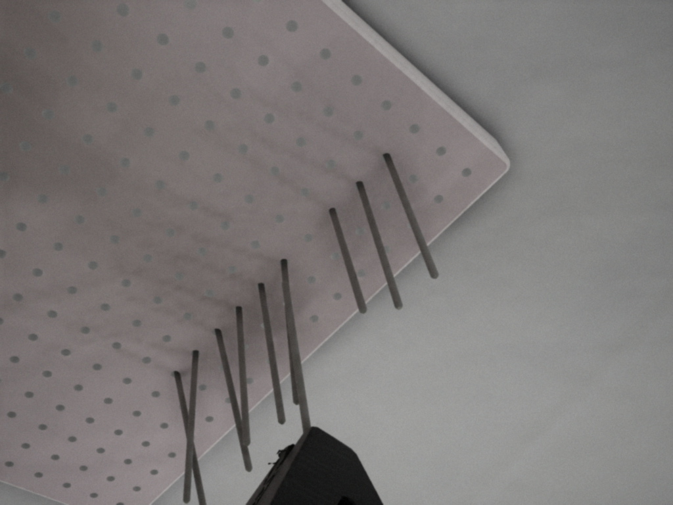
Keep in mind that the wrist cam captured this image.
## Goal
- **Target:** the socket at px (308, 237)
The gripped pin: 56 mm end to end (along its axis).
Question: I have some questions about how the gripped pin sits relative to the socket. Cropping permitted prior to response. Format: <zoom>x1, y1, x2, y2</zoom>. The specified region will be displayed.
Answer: <zoom>190, 210, 360, 380</zoom>
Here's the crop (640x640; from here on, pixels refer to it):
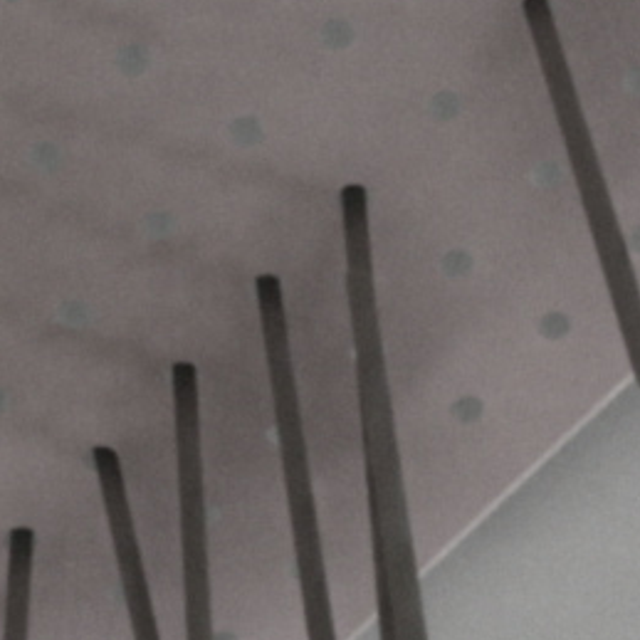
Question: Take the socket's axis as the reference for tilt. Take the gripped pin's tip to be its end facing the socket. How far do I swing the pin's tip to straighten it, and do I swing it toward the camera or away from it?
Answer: 4.3°, away from the camera
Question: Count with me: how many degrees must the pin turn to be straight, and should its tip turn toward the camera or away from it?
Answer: 4.3 degrees, away from the camera.
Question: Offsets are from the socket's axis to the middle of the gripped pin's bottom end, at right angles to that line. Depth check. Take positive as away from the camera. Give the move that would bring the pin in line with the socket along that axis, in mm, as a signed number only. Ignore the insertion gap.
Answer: +1.8
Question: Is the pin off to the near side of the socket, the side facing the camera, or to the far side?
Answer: near
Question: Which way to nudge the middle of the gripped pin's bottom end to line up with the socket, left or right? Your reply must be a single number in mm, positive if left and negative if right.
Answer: -7.5
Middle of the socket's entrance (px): [444, 106]
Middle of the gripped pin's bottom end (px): [357, 270]
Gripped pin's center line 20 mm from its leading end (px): [392, 503]
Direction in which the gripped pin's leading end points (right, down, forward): [-0.15, -0.65, 0.75]
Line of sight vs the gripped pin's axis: 43.2°
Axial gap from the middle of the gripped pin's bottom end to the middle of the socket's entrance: 18.5 mm
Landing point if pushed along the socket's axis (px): [333, 102]
